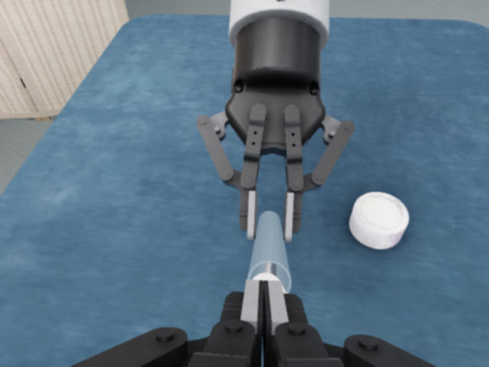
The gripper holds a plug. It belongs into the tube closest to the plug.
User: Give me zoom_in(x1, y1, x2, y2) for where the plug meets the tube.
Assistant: zoom_in(210, 230, 310, 330)
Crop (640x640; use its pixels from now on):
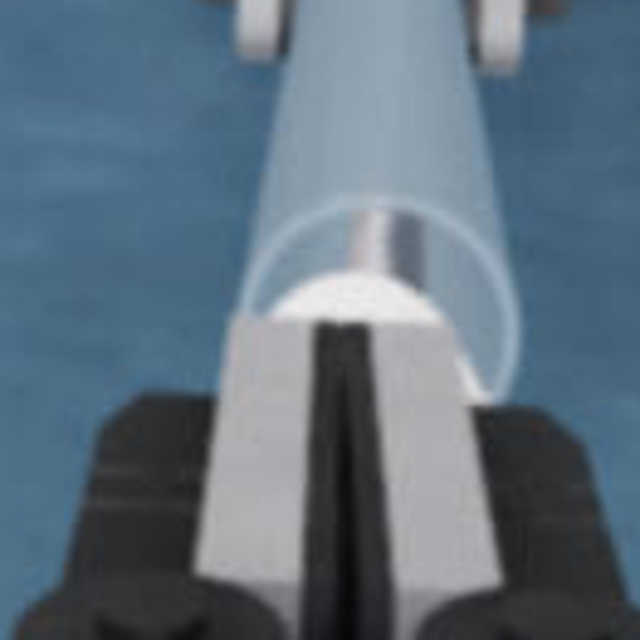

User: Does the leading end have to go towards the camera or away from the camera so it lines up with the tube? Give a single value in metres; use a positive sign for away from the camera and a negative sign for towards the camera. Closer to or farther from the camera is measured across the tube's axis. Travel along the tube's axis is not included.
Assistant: -0.0016

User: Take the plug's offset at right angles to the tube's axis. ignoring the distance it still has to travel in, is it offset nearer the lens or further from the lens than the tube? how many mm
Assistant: further from the lens, 1.6 mm

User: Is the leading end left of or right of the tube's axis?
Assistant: left
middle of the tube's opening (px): [378, 334]
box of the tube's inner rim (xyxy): [254, 211, 501, 458]
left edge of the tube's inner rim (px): [252, 333]
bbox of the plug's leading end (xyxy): [250, 269, 461, 477]
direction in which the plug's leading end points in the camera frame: [0.06, -0.03, 1.00]
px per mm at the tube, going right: 13.5
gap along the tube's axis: 0.0041 m
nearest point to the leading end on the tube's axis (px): [378, 351]
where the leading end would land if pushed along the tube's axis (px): [355, 356]
